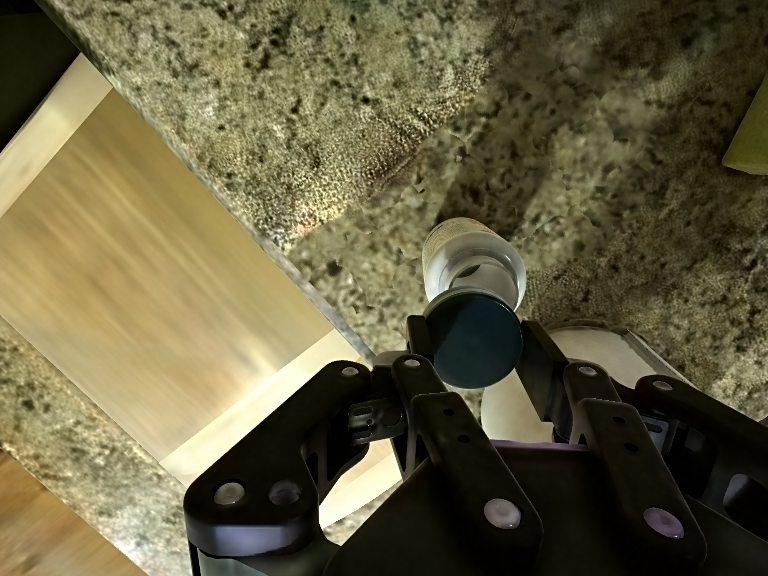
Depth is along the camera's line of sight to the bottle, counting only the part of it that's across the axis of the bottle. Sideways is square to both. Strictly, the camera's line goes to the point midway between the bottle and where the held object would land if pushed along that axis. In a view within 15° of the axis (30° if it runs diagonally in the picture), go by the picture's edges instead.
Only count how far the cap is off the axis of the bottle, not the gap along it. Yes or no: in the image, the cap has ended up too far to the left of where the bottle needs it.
Yes
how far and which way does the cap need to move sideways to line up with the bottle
12.2 mm right
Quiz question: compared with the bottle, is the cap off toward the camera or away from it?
Away from it
